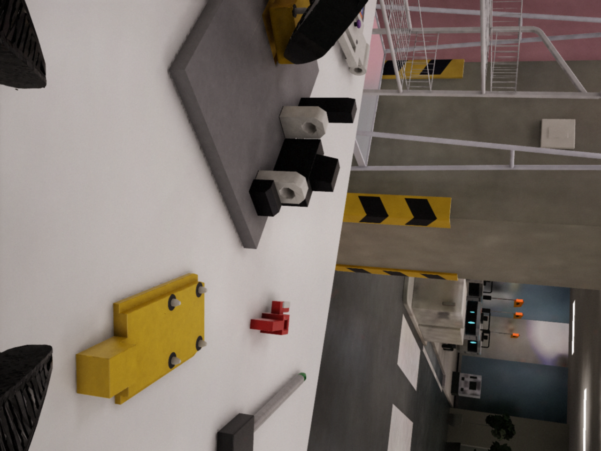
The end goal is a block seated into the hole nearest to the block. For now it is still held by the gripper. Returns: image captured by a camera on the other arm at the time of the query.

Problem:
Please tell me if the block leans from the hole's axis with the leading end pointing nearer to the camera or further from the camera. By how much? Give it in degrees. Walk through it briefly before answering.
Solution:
If it were straight, the block would be seen about 71° from end-on
It's seen about 71° from end-on
Its tail end leans 71 - 71 = 0°
=> 0 degrees
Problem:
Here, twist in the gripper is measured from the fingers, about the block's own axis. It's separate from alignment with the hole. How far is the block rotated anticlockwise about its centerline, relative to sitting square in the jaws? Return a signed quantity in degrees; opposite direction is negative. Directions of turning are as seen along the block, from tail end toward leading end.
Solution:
-9
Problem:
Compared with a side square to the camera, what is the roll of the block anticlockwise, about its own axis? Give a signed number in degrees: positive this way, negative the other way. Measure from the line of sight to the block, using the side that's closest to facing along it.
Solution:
23
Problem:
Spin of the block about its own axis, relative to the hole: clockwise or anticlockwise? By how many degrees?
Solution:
Clockwise, 11 degrees
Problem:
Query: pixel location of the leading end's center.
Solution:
(281, 24)
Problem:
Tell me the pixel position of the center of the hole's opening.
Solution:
(277, 24)
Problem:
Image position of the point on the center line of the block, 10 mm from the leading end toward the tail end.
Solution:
(293, 24)
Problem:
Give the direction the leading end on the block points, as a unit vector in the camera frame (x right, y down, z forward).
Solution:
[-0.95, -0.06, 0.29]
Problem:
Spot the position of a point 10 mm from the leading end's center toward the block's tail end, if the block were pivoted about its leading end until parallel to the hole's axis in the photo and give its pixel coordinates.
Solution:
(293, 24)
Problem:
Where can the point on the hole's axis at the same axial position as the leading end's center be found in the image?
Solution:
(281, 24)
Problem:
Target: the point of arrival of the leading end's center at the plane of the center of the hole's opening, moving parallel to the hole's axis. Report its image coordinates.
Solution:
(277, 24)
